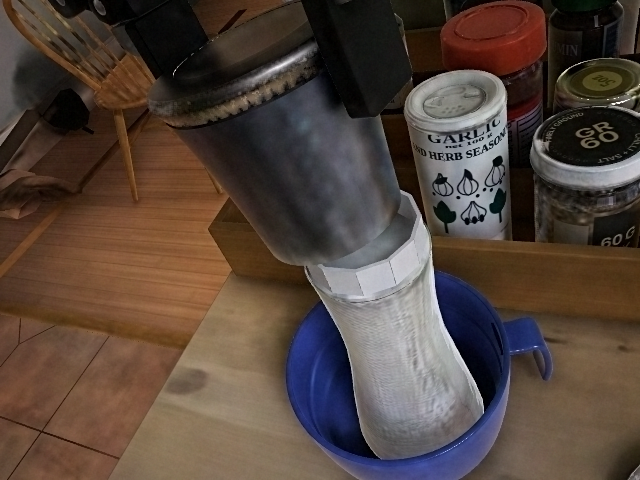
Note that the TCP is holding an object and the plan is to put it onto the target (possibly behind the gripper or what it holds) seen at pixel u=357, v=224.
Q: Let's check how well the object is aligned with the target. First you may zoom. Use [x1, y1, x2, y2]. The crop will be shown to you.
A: [170, 0, 560, 390]
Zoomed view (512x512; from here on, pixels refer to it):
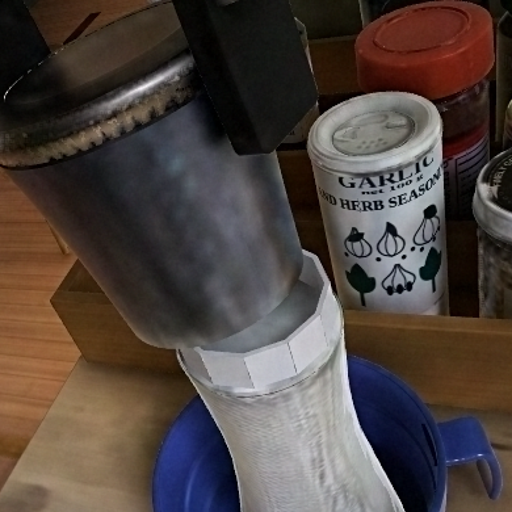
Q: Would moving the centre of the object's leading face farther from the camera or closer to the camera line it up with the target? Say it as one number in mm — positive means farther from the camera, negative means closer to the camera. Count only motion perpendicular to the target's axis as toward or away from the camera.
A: 0.7
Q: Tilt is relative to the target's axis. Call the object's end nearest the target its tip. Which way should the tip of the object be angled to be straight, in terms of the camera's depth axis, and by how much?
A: Away from the camera, 9°
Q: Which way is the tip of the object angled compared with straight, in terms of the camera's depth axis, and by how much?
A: Toward the camera, 9°
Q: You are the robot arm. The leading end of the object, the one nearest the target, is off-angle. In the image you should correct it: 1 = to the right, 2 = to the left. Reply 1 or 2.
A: 2
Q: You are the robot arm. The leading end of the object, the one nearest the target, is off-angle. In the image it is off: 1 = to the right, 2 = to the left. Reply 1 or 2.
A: 1
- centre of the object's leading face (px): [214, 284]
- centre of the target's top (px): [246, 294]
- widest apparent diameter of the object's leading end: 188 px
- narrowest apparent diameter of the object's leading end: 98 px
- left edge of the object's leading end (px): [130, 321]
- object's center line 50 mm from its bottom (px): [127, 108]
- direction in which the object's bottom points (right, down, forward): [0.39, 0.74, 0.54]
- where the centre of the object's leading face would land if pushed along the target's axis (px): [221, 305]
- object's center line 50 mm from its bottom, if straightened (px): [150, 113]
